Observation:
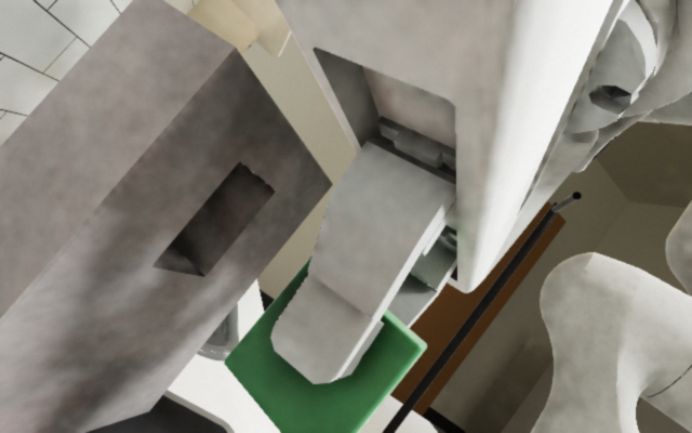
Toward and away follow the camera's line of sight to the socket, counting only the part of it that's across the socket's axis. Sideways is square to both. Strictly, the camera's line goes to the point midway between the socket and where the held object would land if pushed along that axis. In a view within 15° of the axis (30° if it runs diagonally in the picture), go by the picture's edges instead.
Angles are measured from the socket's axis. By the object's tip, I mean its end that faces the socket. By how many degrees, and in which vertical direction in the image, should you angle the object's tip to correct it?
2° down
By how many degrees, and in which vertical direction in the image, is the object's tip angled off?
2° up
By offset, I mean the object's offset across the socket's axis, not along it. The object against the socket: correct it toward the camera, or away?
toward the camera
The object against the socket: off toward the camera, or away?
away
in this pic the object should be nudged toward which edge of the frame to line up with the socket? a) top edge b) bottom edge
a
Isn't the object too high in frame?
No
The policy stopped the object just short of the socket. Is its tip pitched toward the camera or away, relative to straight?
Its tip is pitched away from the camera.
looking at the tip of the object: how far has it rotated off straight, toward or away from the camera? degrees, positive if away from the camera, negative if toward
+3°
